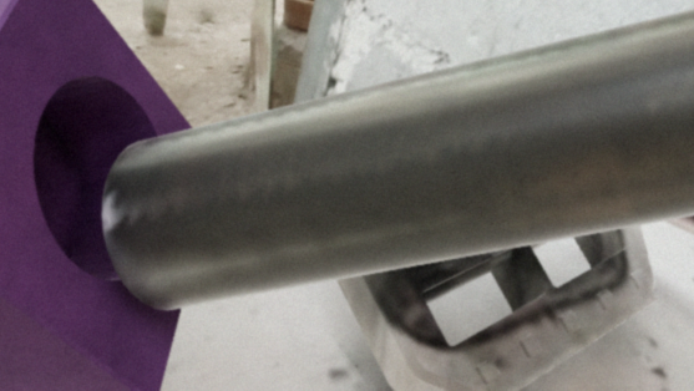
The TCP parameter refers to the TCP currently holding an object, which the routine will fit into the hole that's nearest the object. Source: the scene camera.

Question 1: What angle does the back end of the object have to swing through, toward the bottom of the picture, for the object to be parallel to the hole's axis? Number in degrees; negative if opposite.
2

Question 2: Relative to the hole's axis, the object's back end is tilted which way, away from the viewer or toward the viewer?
Toward

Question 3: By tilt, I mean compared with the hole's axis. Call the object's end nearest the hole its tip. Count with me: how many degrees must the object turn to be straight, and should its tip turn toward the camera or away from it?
2 degrees, toward the camera.

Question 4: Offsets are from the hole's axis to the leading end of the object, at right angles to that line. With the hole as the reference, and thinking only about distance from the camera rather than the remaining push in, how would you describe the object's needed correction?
Closer to the camera

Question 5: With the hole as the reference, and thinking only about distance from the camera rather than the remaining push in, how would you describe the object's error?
Further from the camera than the target

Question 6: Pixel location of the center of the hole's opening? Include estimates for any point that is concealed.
[110, 176]

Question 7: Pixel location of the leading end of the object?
[159, 224]

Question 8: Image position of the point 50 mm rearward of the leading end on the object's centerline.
[454, 162]

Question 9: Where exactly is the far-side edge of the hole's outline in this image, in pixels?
[167, 169]

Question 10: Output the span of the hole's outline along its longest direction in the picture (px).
207 px

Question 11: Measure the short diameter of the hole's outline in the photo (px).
132 px

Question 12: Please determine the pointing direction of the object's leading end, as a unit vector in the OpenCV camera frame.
[-0.95, 0.21, 0.22]

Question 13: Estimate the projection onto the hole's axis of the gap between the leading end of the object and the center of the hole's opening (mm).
3.1 mm

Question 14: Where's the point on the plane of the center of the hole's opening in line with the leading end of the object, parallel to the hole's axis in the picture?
[142, 227]

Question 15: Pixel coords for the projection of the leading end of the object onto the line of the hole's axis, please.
[128, 173]
